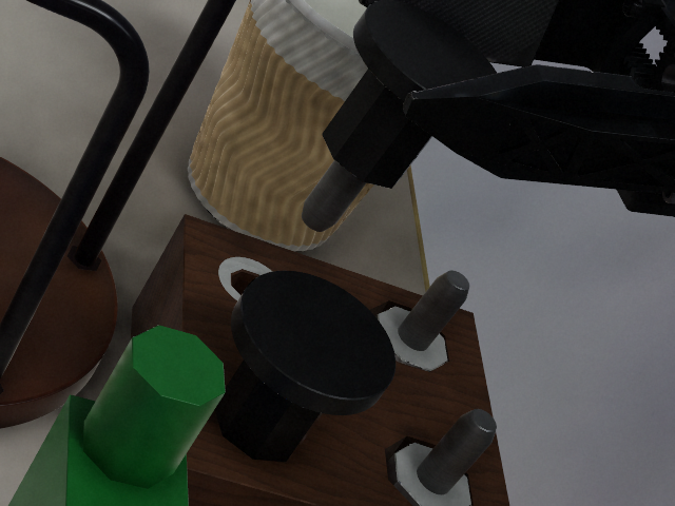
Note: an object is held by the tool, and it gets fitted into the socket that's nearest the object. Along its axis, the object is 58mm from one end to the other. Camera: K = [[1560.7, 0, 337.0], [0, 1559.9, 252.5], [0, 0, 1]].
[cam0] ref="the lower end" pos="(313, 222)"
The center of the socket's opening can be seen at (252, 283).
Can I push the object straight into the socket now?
Not yet. Tilt the object's top 4° to the left and 3° toward the viewer, pivoting on its lower end. Move the object 5 mm to the left. Then slide it straight in.
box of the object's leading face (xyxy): [299, 210, 326, 233]
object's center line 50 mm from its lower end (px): (418, 79)
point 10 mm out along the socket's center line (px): (268, 257)
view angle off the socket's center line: 53°
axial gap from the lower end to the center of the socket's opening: 27 mm
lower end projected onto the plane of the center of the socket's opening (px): (267, 294)
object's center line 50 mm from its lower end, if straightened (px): (405, 75)
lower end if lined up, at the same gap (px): (297, 211)
